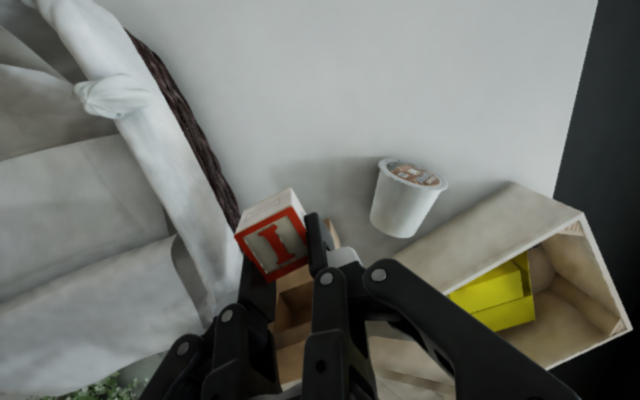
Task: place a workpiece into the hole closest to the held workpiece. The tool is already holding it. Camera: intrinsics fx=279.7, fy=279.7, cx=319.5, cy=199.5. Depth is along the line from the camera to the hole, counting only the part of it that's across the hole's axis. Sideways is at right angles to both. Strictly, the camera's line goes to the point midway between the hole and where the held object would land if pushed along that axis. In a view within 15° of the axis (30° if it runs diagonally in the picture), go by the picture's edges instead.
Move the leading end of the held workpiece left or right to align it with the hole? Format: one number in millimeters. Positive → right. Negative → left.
-9.0
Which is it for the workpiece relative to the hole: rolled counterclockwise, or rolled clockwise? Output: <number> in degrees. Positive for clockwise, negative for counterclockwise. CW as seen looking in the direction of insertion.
-6
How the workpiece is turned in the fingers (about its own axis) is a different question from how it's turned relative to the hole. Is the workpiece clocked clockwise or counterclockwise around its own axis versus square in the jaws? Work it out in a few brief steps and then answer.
Across its leading end, its midline runs from [268, 266] to [318, 242]
Square in the fingers, that would run from [268, 264] to [318, 243]
So it's rolled about 7° counterclockwise
=> Counterclockwise
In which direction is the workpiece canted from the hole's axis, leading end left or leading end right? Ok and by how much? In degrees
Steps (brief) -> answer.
Leading end at [293, 254]
20 mm back along its center line: [274, 223]
If it were straight, that would be at [275, 223]
The difference has a component of 2.0 px left
At about 2.04 px/mm, that's 2.0 / 2.04 = 1.0 mm
Its tail end leans asin(1.0 / 20) = 3° that way, so its leading end points right
=> Right, 3°
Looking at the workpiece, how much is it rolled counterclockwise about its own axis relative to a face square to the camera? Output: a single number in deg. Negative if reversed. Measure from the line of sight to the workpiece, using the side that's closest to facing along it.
-14
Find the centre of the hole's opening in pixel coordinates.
[300, 303]
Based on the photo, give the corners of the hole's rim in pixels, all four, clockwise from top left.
[279, 293], [324, 276], [327, 315], [271, 334]
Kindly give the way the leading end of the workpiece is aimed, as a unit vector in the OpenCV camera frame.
[0.44, 0.83, 0.34]
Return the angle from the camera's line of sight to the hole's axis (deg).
54°
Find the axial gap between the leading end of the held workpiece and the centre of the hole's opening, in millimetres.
26.9 mm
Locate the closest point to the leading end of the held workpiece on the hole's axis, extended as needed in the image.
[278, 264]
